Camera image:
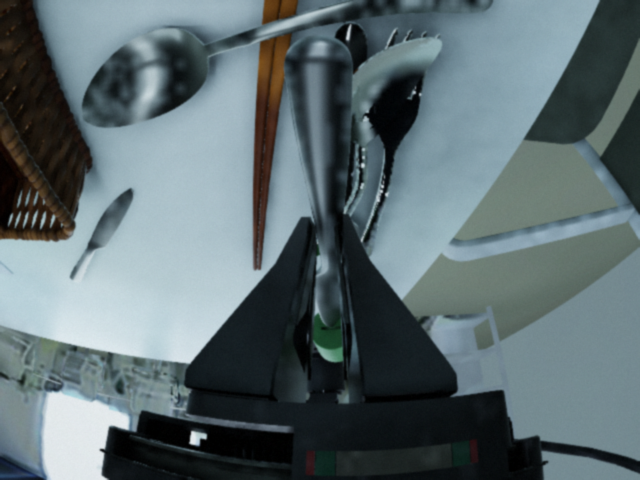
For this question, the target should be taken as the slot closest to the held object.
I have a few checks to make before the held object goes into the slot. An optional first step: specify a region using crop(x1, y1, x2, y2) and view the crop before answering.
crop(290, 270, 390, 370)
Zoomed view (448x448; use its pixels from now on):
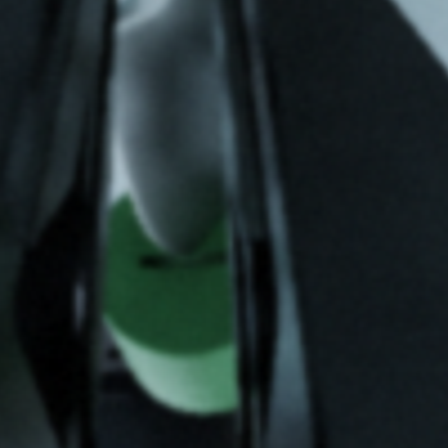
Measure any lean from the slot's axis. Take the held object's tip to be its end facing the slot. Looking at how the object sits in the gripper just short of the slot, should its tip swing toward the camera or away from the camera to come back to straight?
Its tip should swing 3° toward the camera.
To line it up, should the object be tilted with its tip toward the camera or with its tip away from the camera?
Tilt it 3° with its tip toward the camera.
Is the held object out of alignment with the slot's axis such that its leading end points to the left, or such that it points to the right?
Left
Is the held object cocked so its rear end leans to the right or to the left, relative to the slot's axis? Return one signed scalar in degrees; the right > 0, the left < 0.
3
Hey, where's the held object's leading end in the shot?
(184, 254)
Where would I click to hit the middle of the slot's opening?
(187, 260)
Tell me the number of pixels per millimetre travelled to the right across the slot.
5.5
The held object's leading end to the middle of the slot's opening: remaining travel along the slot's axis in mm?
Can't tell exactly at this size: about 0 to 23 mm. A closer look would settle it.
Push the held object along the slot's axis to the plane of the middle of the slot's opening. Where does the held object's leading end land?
(186, 260)
